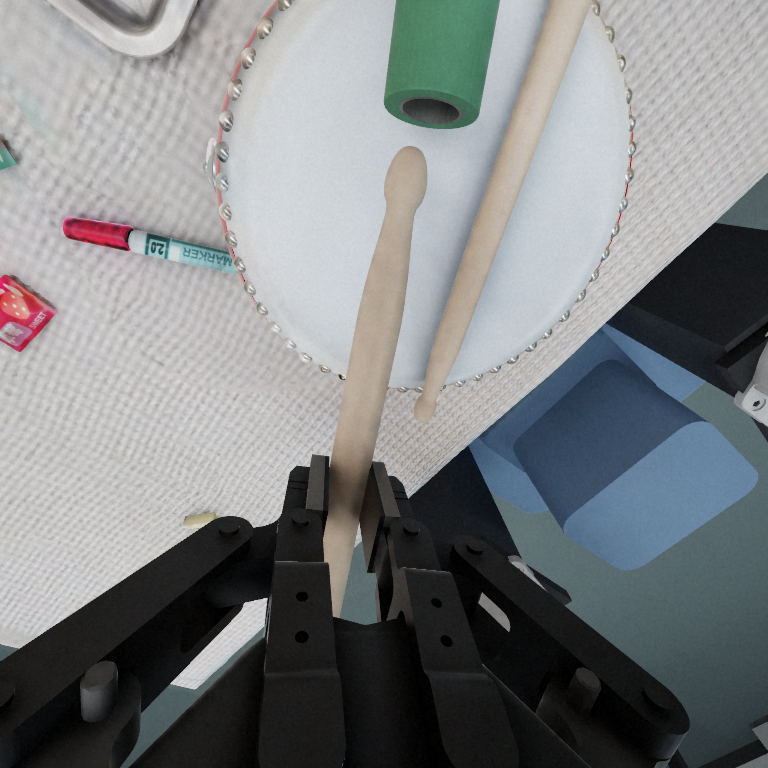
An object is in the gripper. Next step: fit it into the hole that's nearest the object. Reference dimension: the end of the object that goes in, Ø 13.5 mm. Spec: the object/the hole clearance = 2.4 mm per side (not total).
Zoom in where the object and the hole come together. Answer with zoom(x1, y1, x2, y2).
zoom(230, 0, 580, 350)
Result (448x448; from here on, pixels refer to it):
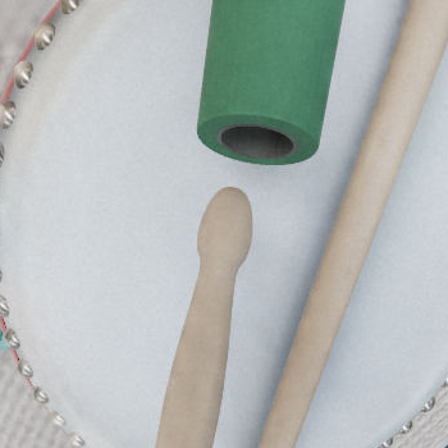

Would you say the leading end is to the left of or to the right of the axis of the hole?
left

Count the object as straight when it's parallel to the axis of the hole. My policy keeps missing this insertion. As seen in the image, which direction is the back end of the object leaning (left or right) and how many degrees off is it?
Left, 3 degrees

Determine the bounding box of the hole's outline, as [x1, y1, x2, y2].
[220, 126, 293, 156]

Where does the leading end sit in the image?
[234, 188]

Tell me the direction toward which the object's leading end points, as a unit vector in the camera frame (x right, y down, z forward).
[0.19, -0.95, -0.26]

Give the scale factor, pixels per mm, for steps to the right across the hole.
4.0

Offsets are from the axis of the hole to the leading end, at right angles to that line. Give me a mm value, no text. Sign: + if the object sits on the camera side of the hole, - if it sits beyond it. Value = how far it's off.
8

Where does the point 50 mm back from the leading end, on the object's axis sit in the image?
[194, 395]

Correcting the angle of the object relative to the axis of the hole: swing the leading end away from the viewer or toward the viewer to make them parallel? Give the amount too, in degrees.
toward, 1 degree

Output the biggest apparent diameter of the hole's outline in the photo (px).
73 px

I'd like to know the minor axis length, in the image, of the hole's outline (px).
29 px

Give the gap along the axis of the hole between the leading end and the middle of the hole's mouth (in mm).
13 mm

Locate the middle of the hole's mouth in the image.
[256, 142]

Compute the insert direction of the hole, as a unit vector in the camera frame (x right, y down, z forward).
[0.14, -0.95, -0.28]

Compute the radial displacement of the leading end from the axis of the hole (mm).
9 mm
